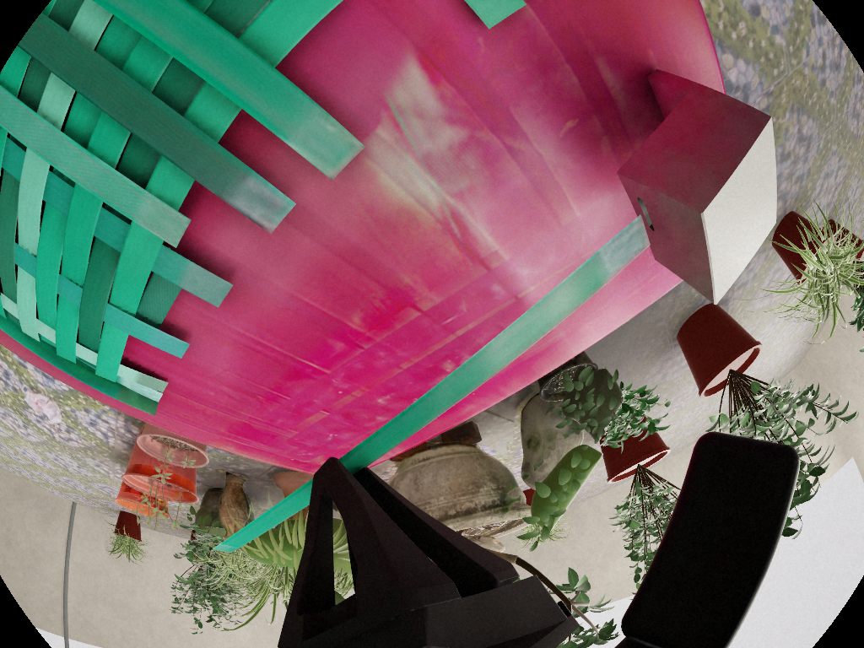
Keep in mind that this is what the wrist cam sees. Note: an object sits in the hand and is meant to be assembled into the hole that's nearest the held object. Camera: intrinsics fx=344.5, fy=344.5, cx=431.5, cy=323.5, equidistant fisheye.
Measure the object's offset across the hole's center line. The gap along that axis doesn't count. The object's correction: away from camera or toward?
Away from the camera.

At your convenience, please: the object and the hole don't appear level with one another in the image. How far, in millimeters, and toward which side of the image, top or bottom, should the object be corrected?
Toward the top, 3 mm

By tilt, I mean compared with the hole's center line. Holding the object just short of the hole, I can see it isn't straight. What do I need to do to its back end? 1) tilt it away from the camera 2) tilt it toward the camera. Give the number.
1

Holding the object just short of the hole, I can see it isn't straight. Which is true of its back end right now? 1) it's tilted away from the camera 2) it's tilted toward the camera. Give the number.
2

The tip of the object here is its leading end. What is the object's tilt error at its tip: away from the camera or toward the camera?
The tip is off by 2° away from the camera.

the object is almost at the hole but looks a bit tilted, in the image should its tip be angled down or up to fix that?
its tip should be angled up.
